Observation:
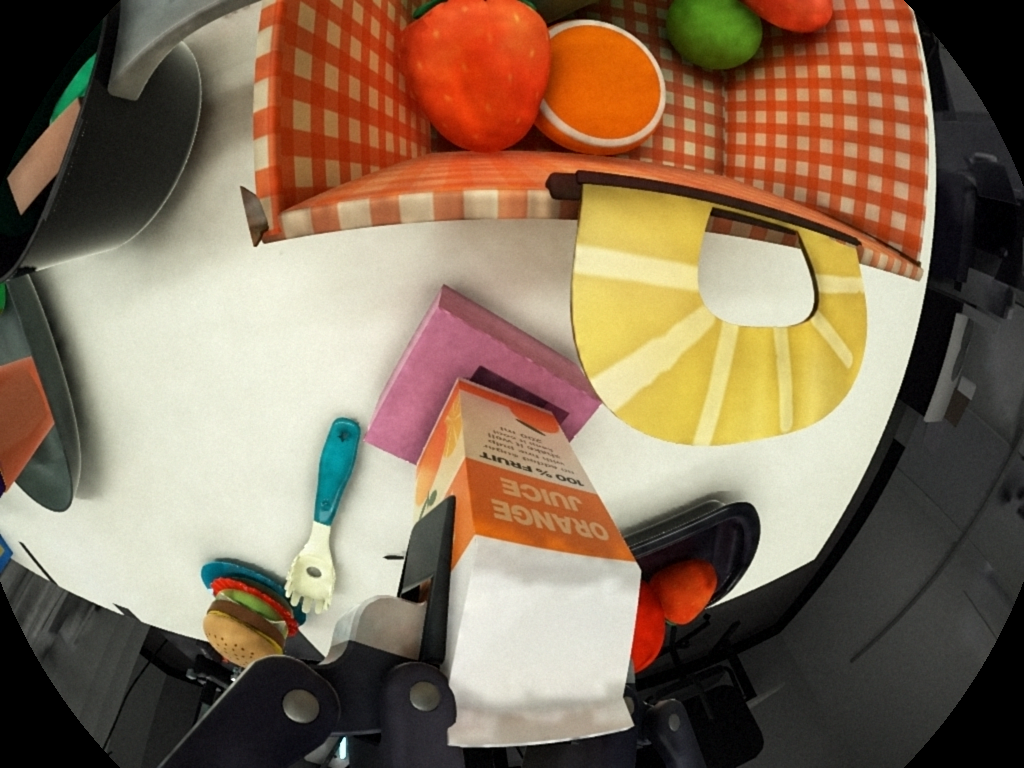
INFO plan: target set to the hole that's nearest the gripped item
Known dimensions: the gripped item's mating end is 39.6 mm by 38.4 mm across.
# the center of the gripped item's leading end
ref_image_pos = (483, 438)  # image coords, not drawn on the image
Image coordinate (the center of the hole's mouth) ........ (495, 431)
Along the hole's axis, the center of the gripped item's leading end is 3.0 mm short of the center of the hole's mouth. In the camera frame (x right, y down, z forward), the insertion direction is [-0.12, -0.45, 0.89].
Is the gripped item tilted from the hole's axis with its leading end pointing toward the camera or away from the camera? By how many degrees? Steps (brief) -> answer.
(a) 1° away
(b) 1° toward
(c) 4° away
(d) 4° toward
If it were straight, the gripped item would be seen about 35° from end-on
It's seen about 31° from end-on
Its rear end leans 35 - 31 = 4° toward the camera, so its leading end points away from the camera
Answer: c
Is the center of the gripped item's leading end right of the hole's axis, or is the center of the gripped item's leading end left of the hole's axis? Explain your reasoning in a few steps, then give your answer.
Leading end at (483, 438), hole at (495, 431)
Gap along the axis ≈ 3.0 mm
Pushed straight in, it lands at (482, 434)
Its miss has a component of 13.3 px left
Scale that way ≈ 2.64 px/mm
Offset = 13.3 / 2.64 = 5.0 mm
Answer: Left
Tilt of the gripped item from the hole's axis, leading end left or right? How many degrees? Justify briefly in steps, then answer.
Leading end at (483, 438)
50 mm back along its center line: (504, 534)
If it were straight, that would be at (494, 543)
The difference has a component of 10.6 px right
At about 3.77 px/mm, that's 10.6 / 3.77 = 2.8 mm
Its rear end leans asin(2.8 / 50) = 3° that way, so its leading end points left
Answer: Left, 3°
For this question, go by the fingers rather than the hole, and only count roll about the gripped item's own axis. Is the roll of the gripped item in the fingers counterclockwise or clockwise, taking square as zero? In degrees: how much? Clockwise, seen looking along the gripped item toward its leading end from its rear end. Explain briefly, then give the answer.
Across its leading end, its midline runs from (435, 421) to (527, 453)
Square in the fingers, that would run from (438, 415) to (523, 459)
So it's rolled about 9° counterclockwise
Answer: Counterclockwise, 9°
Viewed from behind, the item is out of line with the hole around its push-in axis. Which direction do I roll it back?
Clockwise
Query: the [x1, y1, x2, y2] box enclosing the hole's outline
[423, 363, 569, 486]
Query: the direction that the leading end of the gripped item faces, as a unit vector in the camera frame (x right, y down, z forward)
[-0.17, -0.38, 0.91]
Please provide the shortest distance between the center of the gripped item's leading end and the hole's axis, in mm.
5.1 mm
